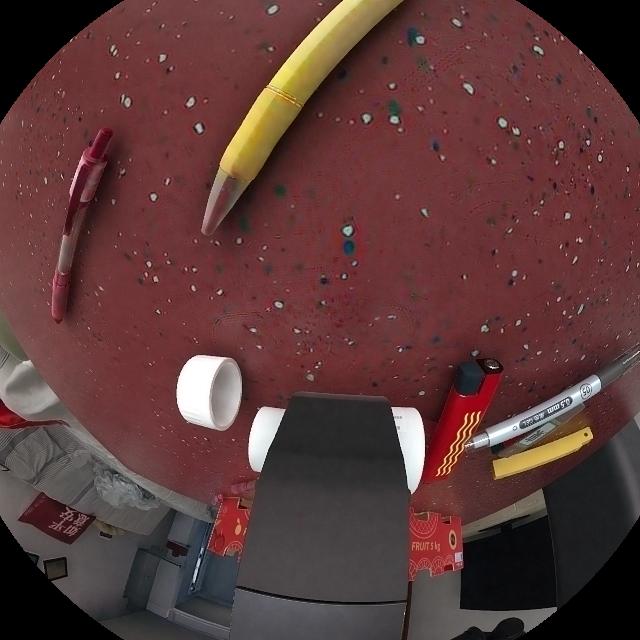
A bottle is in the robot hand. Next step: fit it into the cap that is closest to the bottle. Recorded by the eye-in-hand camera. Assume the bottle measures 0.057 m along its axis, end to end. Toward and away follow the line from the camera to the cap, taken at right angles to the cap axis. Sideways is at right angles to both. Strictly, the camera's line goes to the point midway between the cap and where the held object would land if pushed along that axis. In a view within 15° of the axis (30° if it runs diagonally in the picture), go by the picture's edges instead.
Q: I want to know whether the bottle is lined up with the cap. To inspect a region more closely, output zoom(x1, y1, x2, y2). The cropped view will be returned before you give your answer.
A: zoom(120, 200, 490, 570)
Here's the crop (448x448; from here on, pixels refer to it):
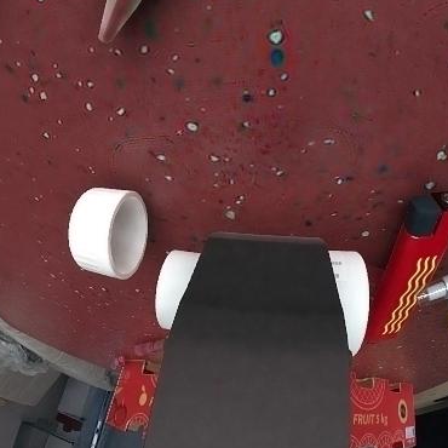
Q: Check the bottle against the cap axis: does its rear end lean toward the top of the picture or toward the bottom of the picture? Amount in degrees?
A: 0 degrees
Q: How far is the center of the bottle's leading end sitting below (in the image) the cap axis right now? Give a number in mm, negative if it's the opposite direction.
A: +15.4
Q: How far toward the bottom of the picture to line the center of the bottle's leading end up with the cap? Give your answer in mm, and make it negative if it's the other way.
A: -15.4
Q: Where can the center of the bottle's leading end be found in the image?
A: (171, 289)
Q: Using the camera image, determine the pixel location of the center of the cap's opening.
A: (130, 235)
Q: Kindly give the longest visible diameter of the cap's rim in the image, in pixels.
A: 78 px
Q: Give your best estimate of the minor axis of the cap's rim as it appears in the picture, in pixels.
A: 34 px
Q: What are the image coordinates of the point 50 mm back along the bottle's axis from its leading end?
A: (331, 304)
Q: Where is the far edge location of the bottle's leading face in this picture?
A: (183, 288)
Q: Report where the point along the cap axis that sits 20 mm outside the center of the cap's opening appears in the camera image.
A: (186, 243)
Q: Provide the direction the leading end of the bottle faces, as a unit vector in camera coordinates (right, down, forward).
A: [-0.99, -0.05, 0.14]
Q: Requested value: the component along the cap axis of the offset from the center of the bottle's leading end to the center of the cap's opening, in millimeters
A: 16.5 mm
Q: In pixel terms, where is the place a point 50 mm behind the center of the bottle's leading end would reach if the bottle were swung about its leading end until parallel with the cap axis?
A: (331, 303)
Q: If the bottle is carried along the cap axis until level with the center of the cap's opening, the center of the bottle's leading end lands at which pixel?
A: (125, 280)
